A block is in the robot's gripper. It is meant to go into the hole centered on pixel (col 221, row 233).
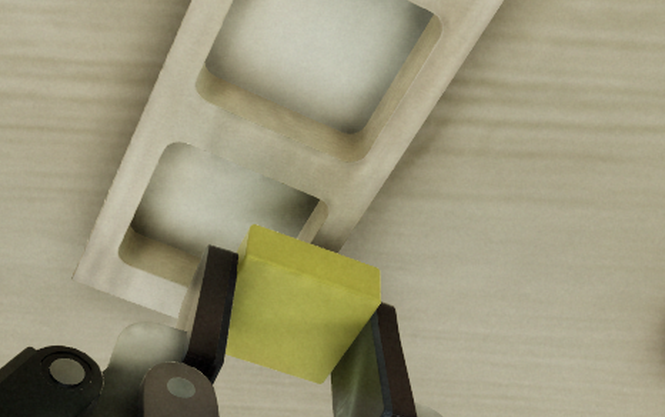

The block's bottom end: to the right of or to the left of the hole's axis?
Right
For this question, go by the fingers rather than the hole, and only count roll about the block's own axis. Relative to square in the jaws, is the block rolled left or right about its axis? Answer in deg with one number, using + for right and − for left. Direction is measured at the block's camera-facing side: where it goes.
-0.2
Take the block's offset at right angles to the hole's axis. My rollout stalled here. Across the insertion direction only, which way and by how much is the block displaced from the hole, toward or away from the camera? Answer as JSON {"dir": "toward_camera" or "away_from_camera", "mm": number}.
{"dir": "away_from_camera", "mm": 7}
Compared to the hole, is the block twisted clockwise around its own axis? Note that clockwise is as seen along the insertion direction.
No
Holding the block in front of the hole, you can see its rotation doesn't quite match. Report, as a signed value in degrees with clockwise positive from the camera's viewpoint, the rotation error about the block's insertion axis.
-2.2 degrees
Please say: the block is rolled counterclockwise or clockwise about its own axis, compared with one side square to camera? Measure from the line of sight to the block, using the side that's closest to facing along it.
Clockwise
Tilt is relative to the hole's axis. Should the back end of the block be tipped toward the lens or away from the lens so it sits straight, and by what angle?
Toward the lens, 3.3°
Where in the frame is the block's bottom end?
(290, 289)
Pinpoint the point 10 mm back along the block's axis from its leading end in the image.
(287, 322)
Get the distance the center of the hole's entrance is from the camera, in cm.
18.7 cm
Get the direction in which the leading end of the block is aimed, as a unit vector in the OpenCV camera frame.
[0.03, -0.58, 0.81]
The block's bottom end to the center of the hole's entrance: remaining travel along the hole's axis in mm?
8 mm
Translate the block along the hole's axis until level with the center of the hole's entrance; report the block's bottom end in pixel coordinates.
(292, 267)
